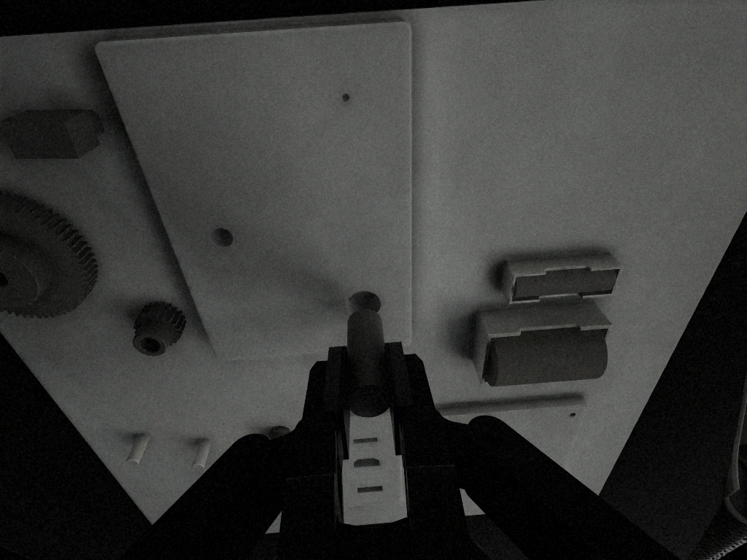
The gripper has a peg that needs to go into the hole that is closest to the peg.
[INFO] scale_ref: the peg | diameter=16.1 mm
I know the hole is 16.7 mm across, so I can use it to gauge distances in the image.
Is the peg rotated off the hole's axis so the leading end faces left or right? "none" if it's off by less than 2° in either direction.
none
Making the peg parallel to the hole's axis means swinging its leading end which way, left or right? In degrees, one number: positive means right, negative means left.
0
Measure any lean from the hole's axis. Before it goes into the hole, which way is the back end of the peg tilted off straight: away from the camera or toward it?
The back end is tilted 6° toward the camera.
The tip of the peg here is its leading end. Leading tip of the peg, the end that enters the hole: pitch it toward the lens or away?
Toward the lens
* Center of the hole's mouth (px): (363, 304)
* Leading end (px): (364, 323)
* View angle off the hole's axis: 39°
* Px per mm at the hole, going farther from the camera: 1.6
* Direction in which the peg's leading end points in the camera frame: [-0.05, -0.49, 0.87]
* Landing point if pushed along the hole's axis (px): (363, 302)
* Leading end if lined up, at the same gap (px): (364, 325)
